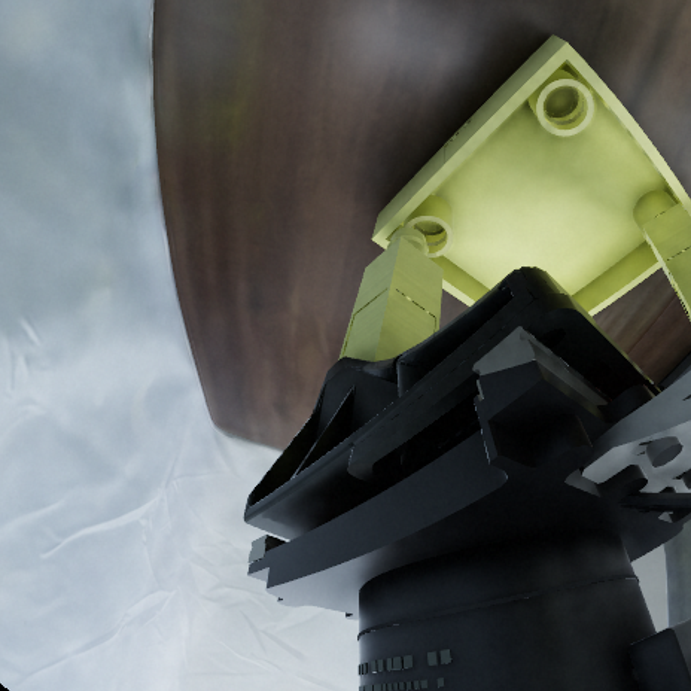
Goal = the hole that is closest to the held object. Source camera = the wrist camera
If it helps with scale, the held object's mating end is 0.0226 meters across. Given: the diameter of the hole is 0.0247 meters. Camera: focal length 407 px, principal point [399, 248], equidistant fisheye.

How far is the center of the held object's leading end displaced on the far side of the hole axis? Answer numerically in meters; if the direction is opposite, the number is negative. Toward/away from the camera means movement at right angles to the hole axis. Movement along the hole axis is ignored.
-0.005
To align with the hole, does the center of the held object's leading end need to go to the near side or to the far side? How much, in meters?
far side, 0.005 m
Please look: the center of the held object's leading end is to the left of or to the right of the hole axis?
left
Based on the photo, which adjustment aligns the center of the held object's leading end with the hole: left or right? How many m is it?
right, 0.011 m
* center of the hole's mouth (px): [427, 237]
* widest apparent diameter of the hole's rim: 41 px
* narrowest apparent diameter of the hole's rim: 33 px
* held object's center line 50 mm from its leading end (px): [397, 300]
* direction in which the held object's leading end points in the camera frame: [0.13, -0.59, 0.80]
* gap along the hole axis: 0.013 m
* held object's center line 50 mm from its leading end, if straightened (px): [399, 301]
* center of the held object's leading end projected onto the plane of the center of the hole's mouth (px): [410, 229]
